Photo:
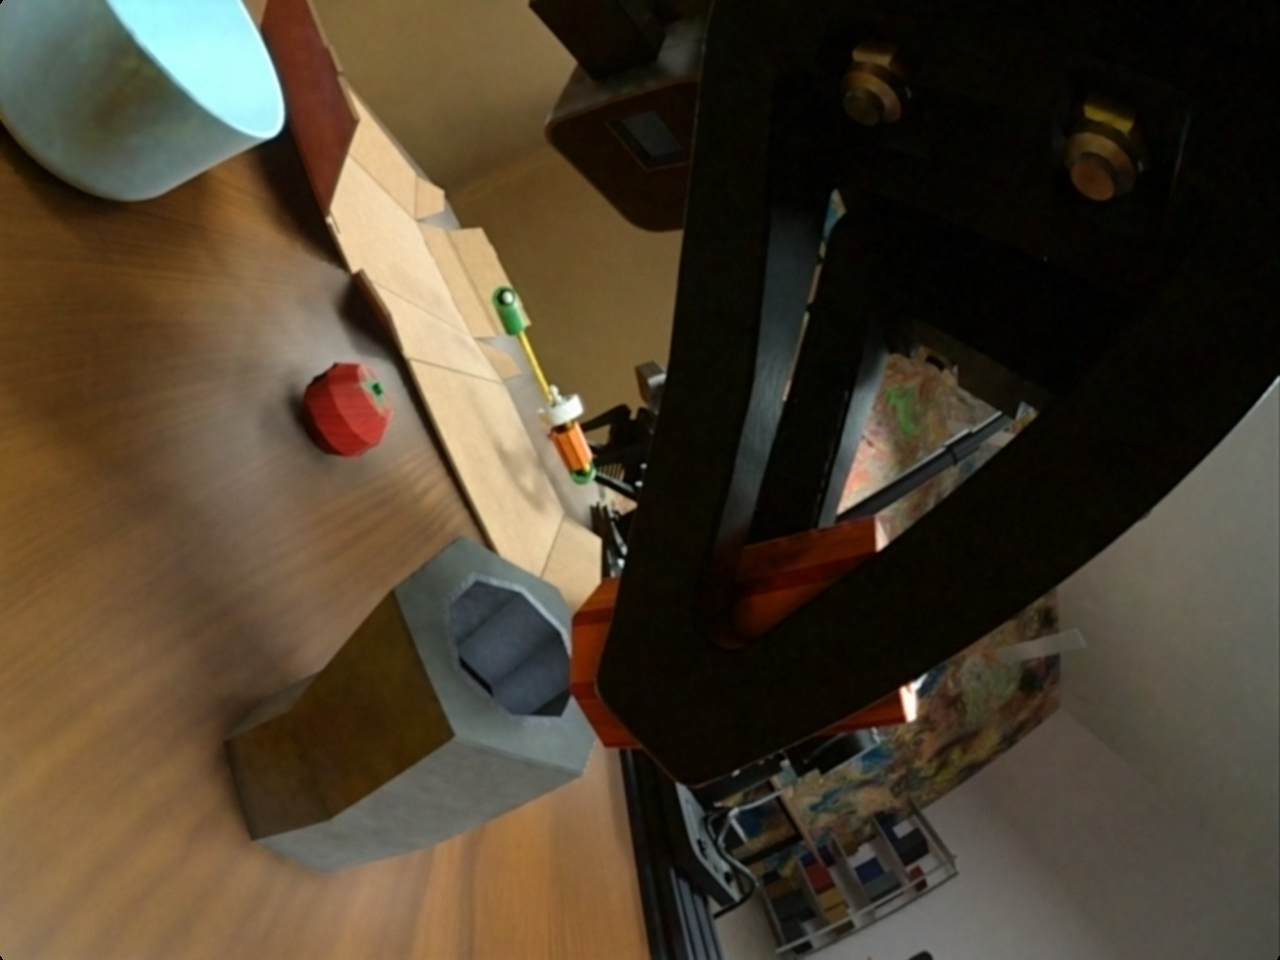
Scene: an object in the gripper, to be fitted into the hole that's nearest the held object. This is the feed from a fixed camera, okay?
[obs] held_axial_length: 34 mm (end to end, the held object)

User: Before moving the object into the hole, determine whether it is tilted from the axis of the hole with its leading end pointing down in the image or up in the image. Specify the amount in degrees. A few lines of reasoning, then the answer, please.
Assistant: Leading end at x=622, y=665
10 mm back along its center line: x=692, y=657
If it were straight, that would be at x=681, y=623
The difference has a component of 32.8 px down in the image
At about 8.34 px/mm, that's 32.8 / 8.34 = 3.9 mm
Its rear end leans asin(3.9 / 10) = 23° that way, so its leading end points up in the image
So: 23° up
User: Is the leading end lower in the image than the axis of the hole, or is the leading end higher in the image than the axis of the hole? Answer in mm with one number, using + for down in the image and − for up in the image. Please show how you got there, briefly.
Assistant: Leading end at x=622, y=665, hole at x=516, y=647
Gap along the axis ≈ 15.4 mm
Pushed straight in, it lands at x=545, y=717
Its miss has a component of 73.2 px down in the image
Scale that way ≈ 6.94 px/mm
Offset = 73.2 / 6.94 = 10.5 mm
So: 10.5
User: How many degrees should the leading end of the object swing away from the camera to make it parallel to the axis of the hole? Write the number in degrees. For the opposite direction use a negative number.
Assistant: -8
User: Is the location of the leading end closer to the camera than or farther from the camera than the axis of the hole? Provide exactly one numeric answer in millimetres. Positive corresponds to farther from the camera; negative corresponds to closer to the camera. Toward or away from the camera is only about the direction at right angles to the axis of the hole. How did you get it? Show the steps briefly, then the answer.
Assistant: Leading end at x=622, y=665, hole at x=516, y=647
Gap along the axis ≈ 15.4 mm
Pushed straight in, it lands at x=545, y=717
Its miss has a component of 19.6 px closer to the camera
Scale that way ≈ 4.35 px/mm
Offset = 19.6 / 4.35 = 4.5 mm
So: -4.5
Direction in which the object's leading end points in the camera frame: [-0.85, 0.26, 0.46]
